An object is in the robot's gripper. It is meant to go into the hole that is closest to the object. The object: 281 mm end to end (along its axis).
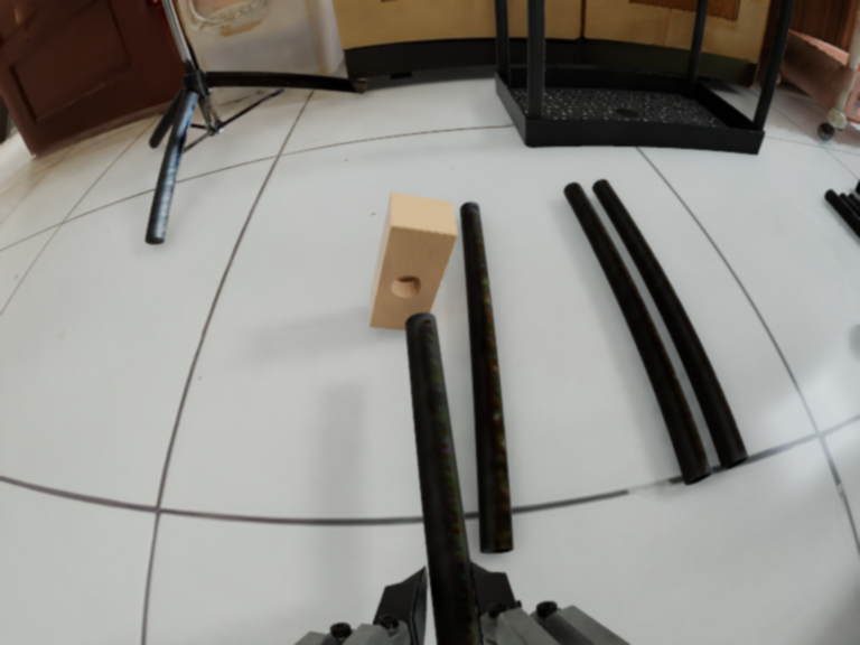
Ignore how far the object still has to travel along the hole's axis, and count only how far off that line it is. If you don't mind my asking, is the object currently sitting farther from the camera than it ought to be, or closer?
farther
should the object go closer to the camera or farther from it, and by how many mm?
closer to the camera, 2 mm
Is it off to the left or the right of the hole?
right
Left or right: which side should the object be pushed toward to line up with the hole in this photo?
left
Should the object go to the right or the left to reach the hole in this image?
The left
